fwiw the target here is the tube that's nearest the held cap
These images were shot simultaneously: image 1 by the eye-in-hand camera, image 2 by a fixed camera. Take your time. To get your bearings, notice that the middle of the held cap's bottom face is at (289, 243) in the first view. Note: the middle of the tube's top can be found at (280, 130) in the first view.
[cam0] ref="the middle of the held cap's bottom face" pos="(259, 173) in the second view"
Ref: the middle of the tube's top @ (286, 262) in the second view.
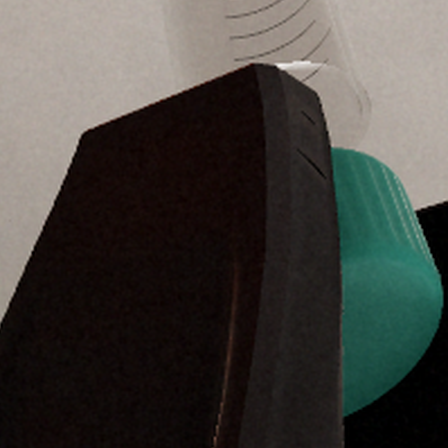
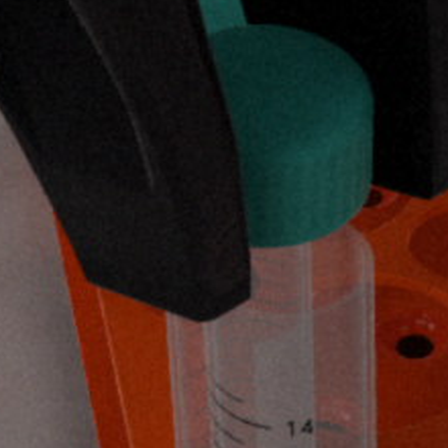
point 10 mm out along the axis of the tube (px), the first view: (304, 222)
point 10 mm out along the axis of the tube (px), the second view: (282, 181)
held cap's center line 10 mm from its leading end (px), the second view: (264, 93)
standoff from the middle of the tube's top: 10.0 mm
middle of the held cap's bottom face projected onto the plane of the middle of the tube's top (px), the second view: (263, 254)
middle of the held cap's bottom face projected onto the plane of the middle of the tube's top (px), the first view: (266, 150)
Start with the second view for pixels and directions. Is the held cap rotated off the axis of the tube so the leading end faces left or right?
left
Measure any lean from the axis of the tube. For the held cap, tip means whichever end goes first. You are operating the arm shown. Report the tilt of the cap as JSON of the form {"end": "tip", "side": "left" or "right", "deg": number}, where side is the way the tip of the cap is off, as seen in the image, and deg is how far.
{"end": "tip", "side": "left", "deg": 5}
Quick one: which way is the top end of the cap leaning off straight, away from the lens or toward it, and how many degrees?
Toward the lens, 4°
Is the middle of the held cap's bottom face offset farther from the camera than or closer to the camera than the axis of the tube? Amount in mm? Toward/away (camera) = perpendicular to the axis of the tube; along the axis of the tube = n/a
1.4 mm farther
